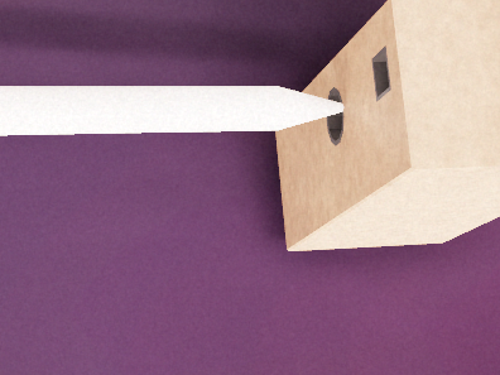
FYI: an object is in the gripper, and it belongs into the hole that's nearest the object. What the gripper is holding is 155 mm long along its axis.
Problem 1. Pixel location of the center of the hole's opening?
(334, 116)
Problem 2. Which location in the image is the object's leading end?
(343, 107)
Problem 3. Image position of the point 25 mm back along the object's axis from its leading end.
(231, 108)
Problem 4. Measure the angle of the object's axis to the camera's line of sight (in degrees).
58
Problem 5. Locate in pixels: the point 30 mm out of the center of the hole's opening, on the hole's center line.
(190, 121)
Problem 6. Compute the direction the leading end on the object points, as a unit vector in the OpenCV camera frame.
[0.89, -0.02, 0.46]
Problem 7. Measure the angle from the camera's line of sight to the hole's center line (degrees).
73
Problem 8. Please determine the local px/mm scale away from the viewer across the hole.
1.5
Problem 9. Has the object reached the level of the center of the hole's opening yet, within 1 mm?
yes
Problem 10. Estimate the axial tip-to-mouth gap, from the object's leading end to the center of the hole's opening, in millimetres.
0.3
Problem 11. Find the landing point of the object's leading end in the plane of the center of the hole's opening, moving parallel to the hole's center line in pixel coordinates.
(344, 107)
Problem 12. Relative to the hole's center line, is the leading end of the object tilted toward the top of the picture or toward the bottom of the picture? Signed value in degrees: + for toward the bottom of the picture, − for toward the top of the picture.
1
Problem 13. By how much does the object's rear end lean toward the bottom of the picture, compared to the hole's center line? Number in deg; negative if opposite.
-1
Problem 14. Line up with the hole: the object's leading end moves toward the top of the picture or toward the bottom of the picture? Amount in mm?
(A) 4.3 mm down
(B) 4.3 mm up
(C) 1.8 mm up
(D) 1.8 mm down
D
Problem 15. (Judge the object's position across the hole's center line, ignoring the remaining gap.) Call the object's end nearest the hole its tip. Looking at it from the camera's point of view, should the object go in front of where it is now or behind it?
behind
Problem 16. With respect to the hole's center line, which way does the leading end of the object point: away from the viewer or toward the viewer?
away
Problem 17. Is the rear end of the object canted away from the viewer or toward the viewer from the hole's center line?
toward
